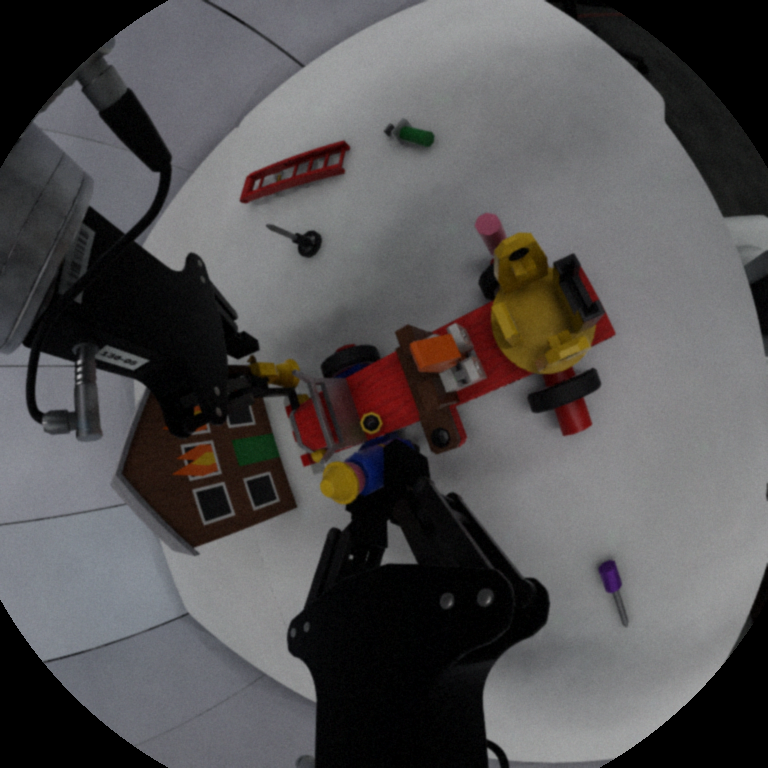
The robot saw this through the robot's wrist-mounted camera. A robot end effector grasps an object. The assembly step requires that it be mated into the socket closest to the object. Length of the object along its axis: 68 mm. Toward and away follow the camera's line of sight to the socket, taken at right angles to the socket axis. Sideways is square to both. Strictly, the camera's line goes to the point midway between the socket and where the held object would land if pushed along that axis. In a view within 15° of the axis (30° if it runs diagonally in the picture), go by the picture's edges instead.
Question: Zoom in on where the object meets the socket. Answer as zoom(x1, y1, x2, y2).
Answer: zoom(380, 390, 480, 490)
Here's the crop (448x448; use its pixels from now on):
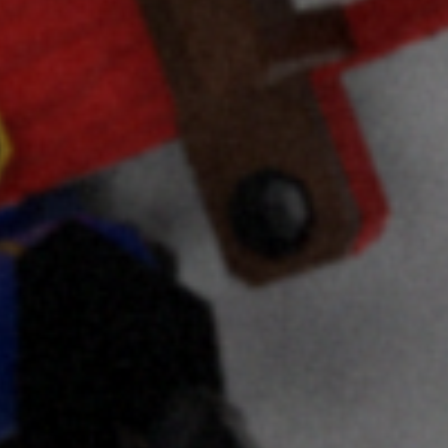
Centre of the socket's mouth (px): x=271, y=214
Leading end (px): x=162, y=263
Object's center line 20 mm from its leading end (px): x=78, y=302
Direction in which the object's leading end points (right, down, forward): [0.52, -0.01, 0.86]
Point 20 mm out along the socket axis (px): x=214, y=244
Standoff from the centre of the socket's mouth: 31 mm
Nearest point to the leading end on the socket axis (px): x=178, y=263
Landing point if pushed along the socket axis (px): x=257, y=215
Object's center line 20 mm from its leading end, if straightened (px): x=80, y=303
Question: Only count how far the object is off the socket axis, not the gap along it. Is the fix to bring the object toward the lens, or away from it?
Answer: Toward the lens, 2 mm.
